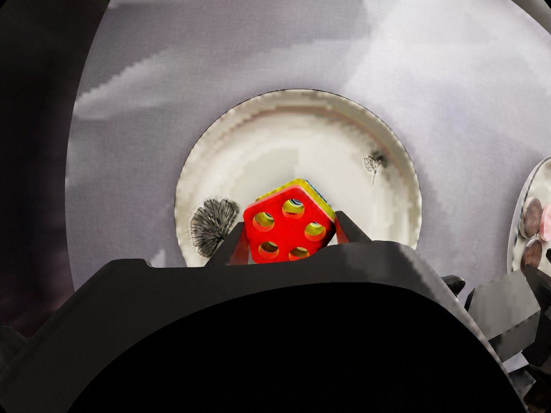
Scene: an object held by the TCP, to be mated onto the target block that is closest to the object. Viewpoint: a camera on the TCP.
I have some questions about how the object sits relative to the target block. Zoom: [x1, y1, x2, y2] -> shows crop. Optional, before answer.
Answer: [210, 150, 360, 300]
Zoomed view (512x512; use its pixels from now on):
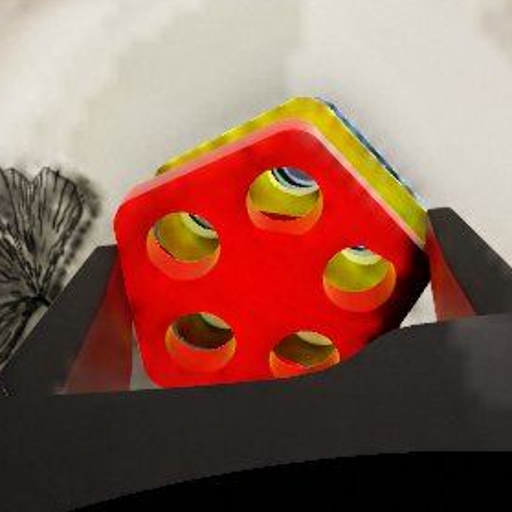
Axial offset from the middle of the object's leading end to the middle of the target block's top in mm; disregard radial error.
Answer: Unclear when looking along the axis: roughly 3 to 19 mm. A side view would settle it.
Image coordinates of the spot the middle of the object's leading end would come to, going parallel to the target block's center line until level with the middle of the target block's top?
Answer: [269, 256]
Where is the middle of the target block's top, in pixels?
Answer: [284, 243]
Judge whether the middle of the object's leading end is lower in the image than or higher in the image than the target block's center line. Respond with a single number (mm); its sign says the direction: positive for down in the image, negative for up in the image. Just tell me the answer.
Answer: 2
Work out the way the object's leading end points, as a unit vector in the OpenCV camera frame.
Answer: [0.06, -0.34, 0.94]
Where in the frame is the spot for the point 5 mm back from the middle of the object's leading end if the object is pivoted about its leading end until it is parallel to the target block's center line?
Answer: [265, 276]
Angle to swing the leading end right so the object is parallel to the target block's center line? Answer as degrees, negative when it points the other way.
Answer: 2
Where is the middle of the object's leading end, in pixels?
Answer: [266, 269]
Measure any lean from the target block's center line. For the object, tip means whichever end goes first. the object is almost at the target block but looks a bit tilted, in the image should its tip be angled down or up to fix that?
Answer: its tip should be angled down.
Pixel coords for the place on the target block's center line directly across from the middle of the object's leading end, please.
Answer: [283, 256]
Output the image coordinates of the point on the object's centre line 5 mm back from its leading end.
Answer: [266, 282]
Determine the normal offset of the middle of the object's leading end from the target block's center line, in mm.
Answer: 4
